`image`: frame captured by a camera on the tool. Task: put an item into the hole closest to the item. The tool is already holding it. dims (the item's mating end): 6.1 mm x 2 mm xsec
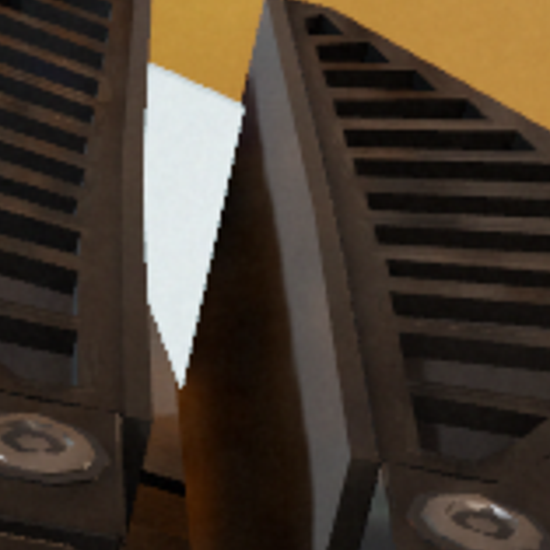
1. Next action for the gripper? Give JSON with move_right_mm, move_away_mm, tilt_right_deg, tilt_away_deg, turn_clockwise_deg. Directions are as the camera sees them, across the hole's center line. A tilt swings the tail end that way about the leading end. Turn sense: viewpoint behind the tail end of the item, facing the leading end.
{"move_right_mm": -0.3, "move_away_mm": 0.0, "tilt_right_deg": 23, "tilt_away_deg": 4, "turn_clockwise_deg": 1}
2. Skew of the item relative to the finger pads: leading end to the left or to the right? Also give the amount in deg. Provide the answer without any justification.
17.1° right
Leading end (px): (188, 401)
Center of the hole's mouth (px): (156, 481)
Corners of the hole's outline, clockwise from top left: (107, 459), (205, 488), (206, 503), (106, 473)
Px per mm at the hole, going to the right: 15.5
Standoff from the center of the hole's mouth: 5.8 mm
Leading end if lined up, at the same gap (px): (184, 400)
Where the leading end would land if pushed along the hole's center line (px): (160, 482)
